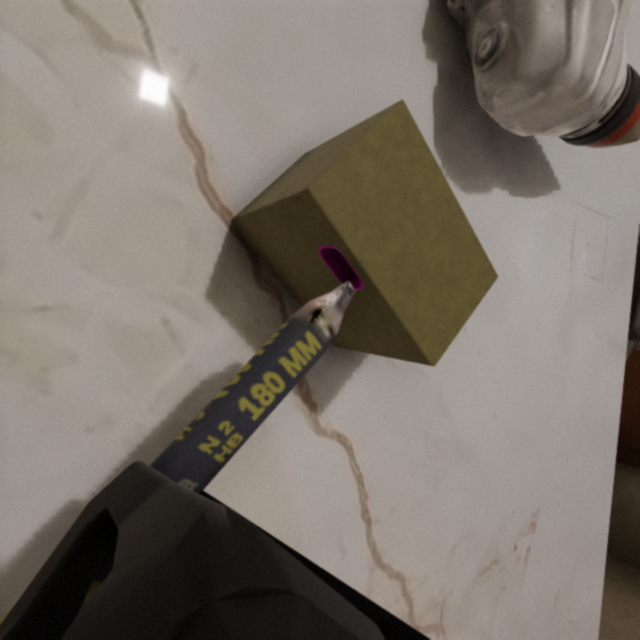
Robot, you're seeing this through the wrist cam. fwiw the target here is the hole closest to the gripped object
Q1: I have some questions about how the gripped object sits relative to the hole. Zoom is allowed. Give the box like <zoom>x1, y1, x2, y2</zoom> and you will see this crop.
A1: <zoom>250, 210, 480, 440</zoom>
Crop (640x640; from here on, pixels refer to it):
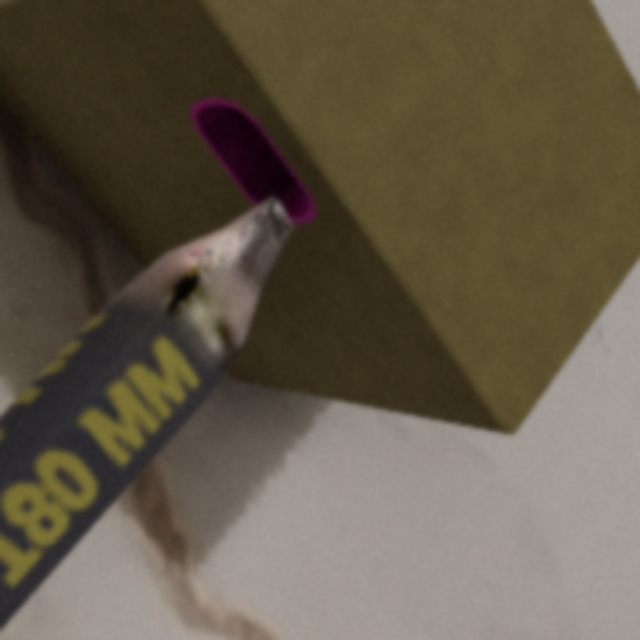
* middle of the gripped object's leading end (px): [282, 212]
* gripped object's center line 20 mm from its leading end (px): [151, 354]
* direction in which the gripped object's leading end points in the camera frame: [0.64, -0.70, 0.32]
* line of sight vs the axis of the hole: 63 deg
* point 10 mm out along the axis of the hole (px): [196, 225]
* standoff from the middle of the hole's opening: 7 mm
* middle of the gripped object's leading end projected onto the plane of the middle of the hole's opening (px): [321, 168]
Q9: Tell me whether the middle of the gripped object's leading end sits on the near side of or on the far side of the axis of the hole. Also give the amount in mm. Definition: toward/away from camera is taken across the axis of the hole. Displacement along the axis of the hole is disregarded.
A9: 9 mm to the near side
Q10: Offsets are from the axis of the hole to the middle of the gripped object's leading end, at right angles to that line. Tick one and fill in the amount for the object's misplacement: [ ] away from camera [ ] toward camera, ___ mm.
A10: Toward camera, 9 mm
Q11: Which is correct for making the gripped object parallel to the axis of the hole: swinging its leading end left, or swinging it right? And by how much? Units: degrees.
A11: 1 deg left
